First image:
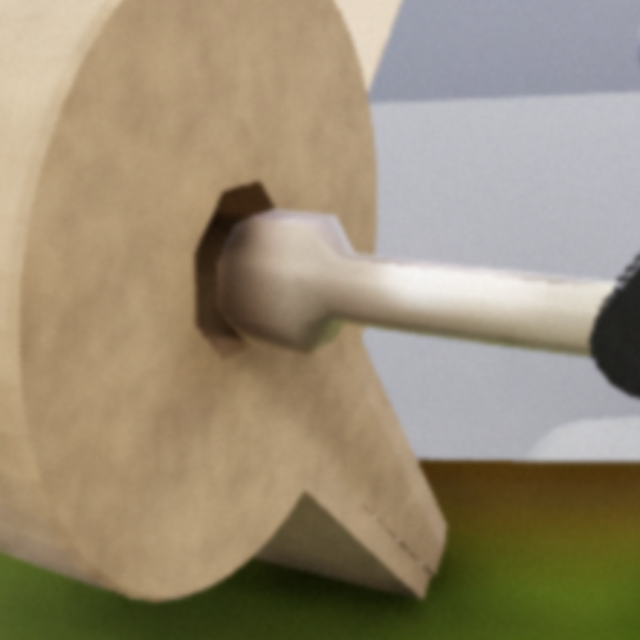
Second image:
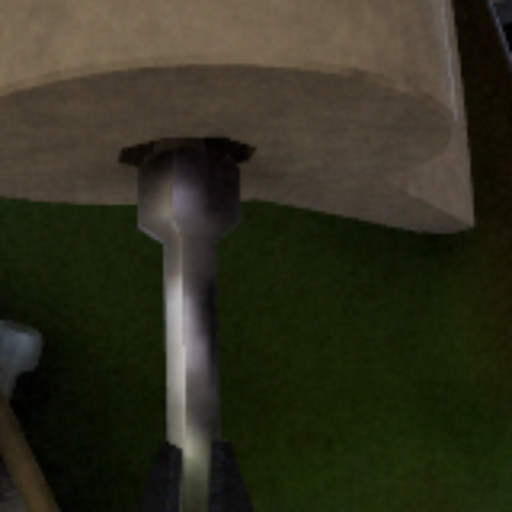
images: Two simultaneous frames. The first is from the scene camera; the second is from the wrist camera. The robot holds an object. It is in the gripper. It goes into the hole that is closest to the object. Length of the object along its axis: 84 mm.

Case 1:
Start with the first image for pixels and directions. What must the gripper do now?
It's lined up and straight, so push it straight in.
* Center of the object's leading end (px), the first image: (245, 273)
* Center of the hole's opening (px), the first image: (241, 270)
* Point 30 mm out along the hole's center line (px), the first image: (605, 318)
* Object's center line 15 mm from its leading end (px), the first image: (415, 297)
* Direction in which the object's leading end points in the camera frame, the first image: [-0.87, -0.05, 0.48]
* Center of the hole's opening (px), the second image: (186, 155)
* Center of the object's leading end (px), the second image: (187, 159)
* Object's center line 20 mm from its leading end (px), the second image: (191, 348)
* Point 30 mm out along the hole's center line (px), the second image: (198, 441)
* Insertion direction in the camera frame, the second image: [-0.04, -0.99, -0.10]
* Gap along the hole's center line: 0.4 mm
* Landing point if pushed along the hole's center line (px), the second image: (186, 155)
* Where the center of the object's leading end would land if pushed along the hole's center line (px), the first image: (241, 273)
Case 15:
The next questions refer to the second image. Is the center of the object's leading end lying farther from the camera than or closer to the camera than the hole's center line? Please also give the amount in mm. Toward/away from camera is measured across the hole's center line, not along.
0.3 mm farther
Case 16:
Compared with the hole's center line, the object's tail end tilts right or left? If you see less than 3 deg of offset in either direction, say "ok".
ok
